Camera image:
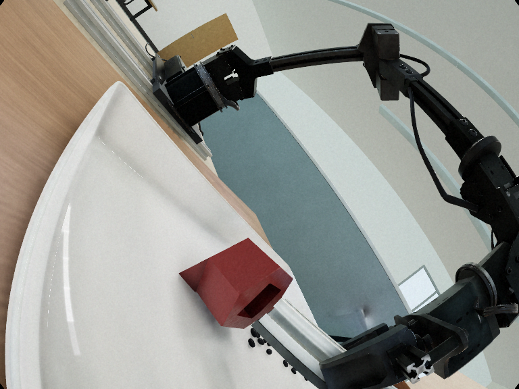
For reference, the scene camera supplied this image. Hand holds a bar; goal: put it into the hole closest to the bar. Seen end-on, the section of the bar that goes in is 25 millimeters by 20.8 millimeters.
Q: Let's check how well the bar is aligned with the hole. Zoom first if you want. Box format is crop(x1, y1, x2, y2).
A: crop(200, 229, 360, 389)
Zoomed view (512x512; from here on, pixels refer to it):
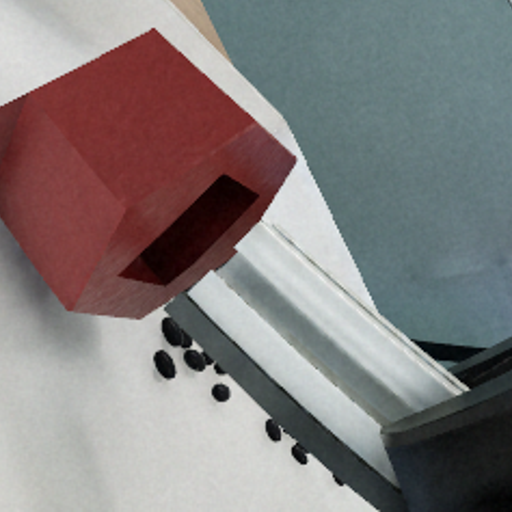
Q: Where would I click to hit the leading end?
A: (223, 264)
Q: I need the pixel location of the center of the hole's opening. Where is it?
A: (193, 234)
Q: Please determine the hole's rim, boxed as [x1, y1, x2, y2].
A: [116, 171, 260, 287]
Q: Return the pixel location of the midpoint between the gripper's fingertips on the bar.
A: (422, 458)
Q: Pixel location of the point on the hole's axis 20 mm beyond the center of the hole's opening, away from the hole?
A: (260, 303)
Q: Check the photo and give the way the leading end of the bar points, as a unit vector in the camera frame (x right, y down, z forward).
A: [-0.67, -0.51, 0.54]
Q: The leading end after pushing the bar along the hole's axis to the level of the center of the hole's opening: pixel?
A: (197, 237)
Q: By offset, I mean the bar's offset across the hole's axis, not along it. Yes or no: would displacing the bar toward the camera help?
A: Yes
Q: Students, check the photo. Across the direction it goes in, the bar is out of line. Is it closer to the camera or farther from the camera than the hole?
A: Farther
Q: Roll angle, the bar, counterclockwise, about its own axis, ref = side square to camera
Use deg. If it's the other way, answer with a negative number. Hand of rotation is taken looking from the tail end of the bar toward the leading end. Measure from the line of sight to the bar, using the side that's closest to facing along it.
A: +11
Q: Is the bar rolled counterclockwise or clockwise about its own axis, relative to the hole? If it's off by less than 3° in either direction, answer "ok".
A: ok
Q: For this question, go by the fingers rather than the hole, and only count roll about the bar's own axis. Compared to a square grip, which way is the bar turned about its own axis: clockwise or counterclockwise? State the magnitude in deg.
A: clockwise, 2°
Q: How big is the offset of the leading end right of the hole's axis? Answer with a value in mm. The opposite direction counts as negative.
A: +0.2
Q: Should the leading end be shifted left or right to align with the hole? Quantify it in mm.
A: left, 0.2 mm
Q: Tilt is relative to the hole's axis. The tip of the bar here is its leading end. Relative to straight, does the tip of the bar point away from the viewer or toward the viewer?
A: toward
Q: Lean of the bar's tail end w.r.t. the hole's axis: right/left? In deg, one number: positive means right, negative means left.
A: +1
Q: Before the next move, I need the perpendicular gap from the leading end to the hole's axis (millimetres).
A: 2.4 mm
